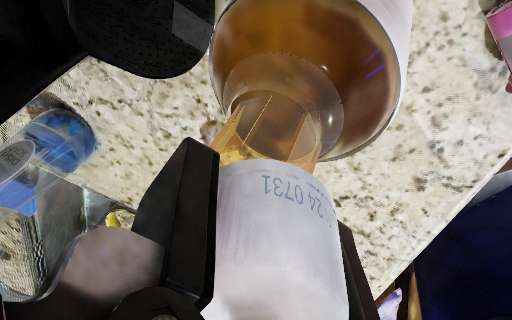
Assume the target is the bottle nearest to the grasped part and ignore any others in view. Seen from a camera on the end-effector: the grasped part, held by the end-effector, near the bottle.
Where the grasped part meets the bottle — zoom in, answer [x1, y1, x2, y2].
[150, 70, 400, 320]
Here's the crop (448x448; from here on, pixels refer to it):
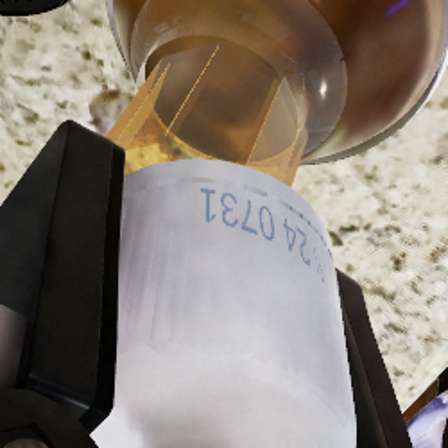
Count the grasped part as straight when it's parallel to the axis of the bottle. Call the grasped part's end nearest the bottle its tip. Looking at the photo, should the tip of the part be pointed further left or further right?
It should be pointed further right.
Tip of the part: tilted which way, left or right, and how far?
13° to the left
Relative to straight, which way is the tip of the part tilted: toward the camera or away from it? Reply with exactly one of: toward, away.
away
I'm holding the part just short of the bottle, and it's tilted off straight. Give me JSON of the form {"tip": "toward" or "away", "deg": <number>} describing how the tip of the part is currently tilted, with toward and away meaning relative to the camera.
{"tip": "away", "deg": 5}
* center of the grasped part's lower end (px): (201, 262)
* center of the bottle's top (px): (174, 215)
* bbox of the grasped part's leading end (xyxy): [74, 158, 332, 346]
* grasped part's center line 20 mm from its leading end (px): (188, 412)
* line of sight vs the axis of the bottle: 46°
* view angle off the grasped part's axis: 45°
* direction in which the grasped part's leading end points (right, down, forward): [0.07, -0.60, 0.80]
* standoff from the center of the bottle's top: 6.4 mm
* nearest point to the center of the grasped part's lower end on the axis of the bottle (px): (156, 249)
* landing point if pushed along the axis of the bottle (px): (216, 227)
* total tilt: 14°
